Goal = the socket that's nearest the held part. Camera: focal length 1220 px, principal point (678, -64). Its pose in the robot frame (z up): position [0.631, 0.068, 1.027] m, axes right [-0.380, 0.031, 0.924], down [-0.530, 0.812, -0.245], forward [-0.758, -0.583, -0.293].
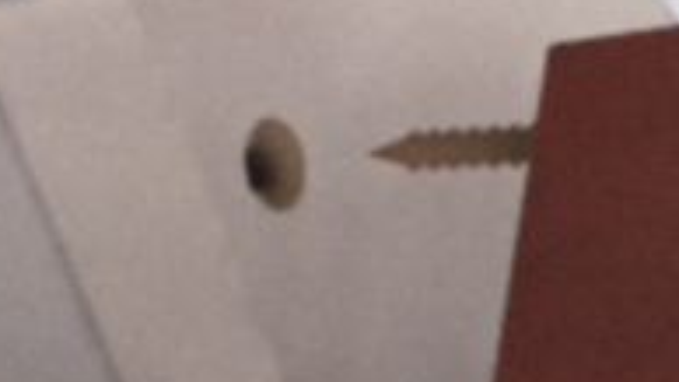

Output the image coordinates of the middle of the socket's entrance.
(276, 164)
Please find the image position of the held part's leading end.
(365, 154)
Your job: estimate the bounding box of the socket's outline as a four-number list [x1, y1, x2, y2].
[249, 124, 301, 205]
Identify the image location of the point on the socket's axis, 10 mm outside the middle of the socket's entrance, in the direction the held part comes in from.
(381, 140)
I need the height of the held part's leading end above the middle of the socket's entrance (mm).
6 mm
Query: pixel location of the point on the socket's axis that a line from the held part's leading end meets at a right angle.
(336, 150)
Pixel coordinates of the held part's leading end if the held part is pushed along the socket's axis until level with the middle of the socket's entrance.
(306, 167)
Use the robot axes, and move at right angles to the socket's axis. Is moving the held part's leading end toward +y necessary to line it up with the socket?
Yes
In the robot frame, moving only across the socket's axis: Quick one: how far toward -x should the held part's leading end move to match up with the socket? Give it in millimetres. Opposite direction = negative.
-4
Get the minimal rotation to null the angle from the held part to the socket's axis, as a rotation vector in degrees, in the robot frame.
[7, 4, 0]
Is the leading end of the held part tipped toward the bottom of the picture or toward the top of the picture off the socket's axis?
Up
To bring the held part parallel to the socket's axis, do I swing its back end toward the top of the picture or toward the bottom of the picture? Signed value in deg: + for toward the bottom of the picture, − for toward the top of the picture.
-8
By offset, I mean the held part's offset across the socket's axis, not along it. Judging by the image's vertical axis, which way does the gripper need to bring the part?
Up
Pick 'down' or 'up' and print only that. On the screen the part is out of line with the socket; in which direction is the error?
down
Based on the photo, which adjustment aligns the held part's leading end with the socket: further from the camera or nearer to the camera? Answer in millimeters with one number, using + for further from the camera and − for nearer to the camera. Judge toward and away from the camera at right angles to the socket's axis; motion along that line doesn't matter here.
-4
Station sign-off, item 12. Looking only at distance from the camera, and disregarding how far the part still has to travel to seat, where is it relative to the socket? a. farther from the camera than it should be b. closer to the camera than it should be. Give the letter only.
a
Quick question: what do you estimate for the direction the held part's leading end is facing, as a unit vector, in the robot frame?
[0.06, -0.13, -0.99]
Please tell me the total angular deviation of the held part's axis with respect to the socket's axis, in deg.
8 deg
